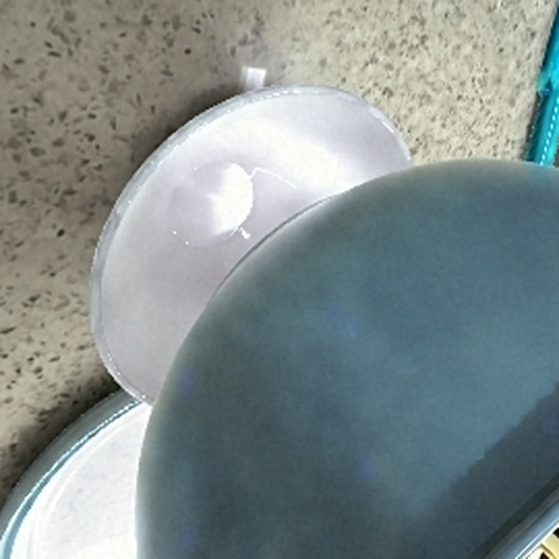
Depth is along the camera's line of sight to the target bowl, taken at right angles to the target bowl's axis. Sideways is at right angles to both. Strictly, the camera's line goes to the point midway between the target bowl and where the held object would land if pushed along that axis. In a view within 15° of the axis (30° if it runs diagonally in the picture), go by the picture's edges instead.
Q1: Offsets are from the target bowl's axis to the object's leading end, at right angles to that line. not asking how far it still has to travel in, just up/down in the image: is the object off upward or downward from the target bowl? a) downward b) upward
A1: b
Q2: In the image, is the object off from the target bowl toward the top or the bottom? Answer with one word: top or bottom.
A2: top
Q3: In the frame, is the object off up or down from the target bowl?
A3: up
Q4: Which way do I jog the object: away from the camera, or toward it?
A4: away
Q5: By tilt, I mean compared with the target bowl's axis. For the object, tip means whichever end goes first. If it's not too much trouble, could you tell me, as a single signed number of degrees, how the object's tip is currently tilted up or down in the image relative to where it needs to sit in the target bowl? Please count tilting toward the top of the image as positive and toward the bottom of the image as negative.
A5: +6°
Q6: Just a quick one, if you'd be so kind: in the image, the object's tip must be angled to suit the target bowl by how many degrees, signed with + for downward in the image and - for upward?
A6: +6°
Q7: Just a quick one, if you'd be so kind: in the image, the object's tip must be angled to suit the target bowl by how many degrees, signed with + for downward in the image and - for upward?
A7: +6°
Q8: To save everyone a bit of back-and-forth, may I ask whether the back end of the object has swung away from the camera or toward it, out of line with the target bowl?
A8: Away
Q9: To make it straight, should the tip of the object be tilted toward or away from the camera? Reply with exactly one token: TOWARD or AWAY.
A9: AWAY
